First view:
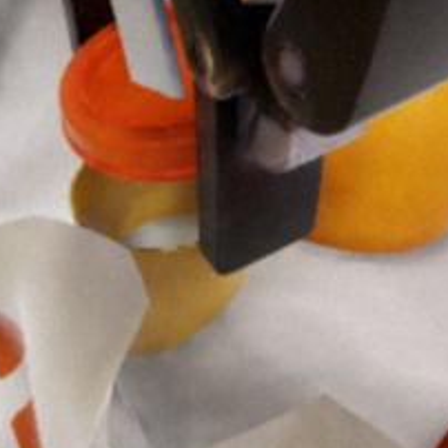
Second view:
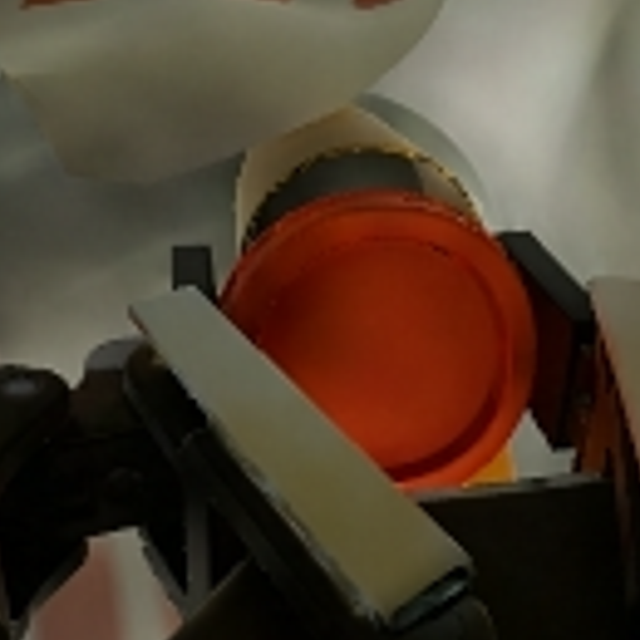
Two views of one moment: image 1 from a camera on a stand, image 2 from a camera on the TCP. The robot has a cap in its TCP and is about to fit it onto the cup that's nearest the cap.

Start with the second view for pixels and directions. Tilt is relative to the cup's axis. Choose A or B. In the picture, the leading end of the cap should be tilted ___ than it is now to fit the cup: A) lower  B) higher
B
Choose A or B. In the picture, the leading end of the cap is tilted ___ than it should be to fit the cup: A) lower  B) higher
A
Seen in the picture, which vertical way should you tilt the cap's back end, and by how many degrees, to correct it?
Down, 7°
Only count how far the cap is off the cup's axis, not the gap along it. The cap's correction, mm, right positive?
4.2 mm
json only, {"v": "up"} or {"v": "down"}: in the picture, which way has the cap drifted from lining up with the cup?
{"v": "down"}
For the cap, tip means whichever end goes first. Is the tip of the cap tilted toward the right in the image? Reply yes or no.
yes
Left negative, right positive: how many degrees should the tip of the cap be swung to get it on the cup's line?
-2°
